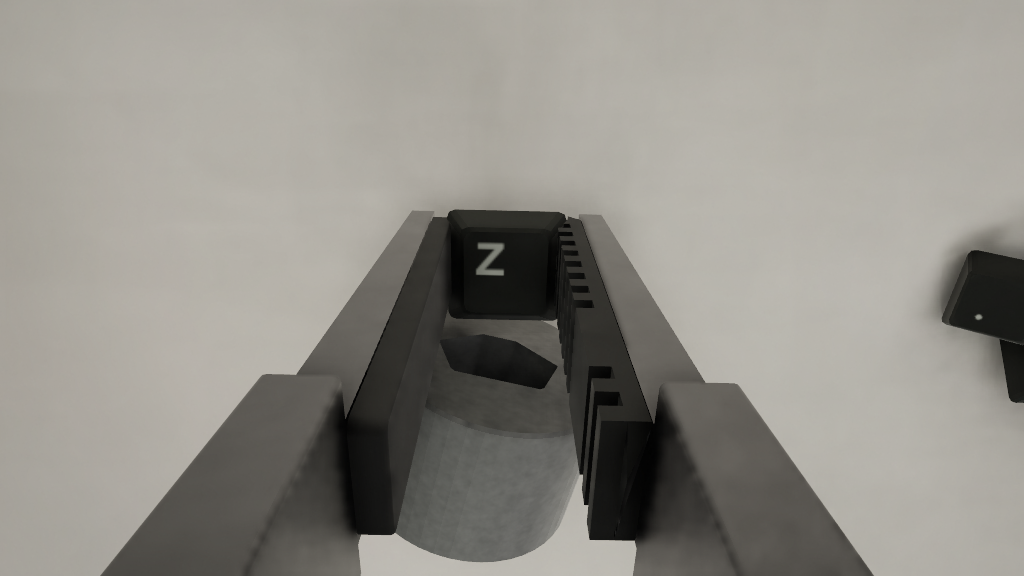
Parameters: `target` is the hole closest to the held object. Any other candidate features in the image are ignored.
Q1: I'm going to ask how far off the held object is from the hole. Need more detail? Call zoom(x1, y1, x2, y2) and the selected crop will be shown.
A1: zoom(380, 190, 660, 470)
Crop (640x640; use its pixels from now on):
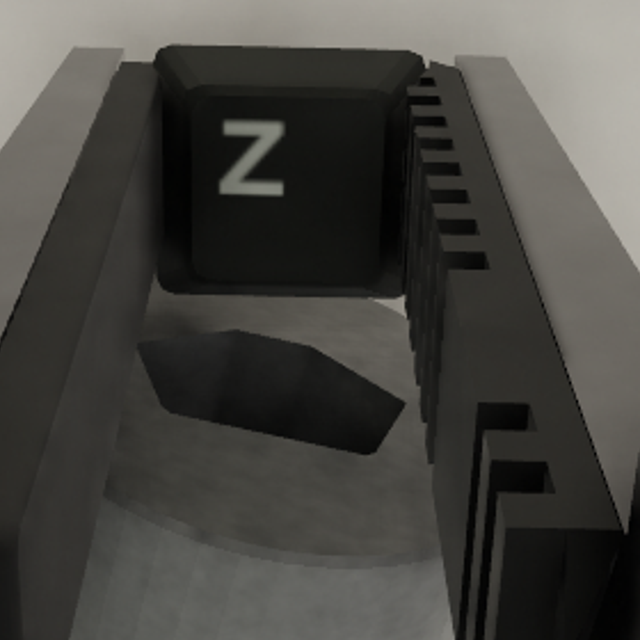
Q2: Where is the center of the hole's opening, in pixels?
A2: (271, 383)
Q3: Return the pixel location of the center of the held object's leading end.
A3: (284, 304)
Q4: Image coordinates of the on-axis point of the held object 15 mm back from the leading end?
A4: (288, 103)
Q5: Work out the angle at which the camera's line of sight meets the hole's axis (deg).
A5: 59°
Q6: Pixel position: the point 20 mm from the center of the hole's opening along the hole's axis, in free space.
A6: (347, 115)
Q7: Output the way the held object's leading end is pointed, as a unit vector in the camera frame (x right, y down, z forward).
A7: [-0.02, 0.92, 0.39]
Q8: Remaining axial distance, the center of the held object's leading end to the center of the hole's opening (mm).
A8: 2.8 mm
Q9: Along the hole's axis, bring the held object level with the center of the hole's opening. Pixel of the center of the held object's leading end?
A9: (275, 337)
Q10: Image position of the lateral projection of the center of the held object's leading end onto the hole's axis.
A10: (281, 348)
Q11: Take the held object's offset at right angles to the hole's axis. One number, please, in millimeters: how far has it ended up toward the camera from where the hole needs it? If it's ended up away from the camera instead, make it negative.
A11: -6.3 mm
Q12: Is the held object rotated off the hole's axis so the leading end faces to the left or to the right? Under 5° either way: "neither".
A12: Right
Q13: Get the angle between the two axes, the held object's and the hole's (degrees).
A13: 13°
